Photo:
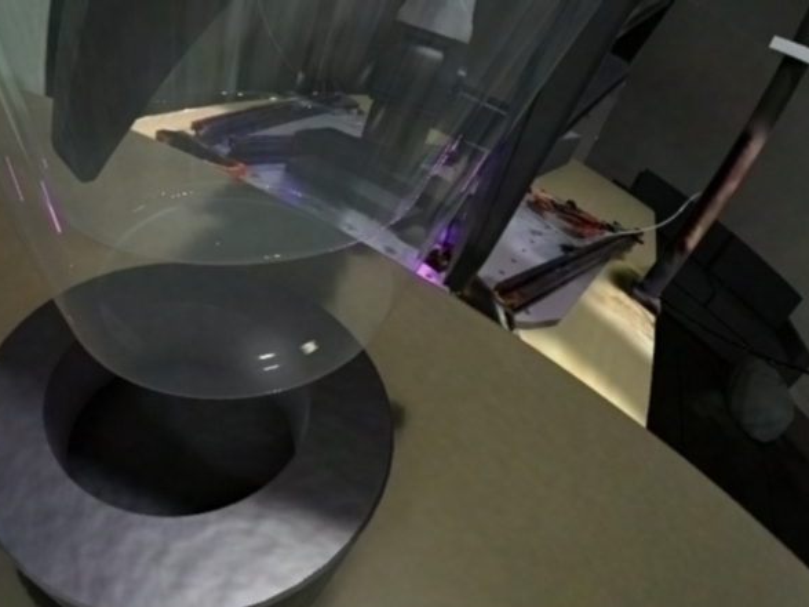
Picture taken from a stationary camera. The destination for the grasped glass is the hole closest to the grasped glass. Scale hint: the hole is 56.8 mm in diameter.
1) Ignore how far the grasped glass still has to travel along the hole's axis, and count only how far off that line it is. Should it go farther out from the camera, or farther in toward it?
Farther out from the camera, 4.4 mm.

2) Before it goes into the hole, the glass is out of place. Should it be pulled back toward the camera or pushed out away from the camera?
Pushed out

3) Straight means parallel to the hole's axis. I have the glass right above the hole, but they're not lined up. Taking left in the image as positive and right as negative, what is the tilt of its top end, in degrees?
5°

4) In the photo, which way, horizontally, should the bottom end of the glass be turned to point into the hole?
Left

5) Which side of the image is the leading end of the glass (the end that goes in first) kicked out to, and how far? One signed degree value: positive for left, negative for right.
-5°

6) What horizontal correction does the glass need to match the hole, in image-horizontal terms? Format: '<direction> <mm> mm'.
left 9.1 mm

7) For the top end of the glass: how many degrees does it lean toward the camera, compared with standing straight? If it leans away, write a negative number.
+5°

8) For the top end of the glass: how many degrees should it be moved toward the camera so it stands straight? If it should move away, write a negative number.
-5°
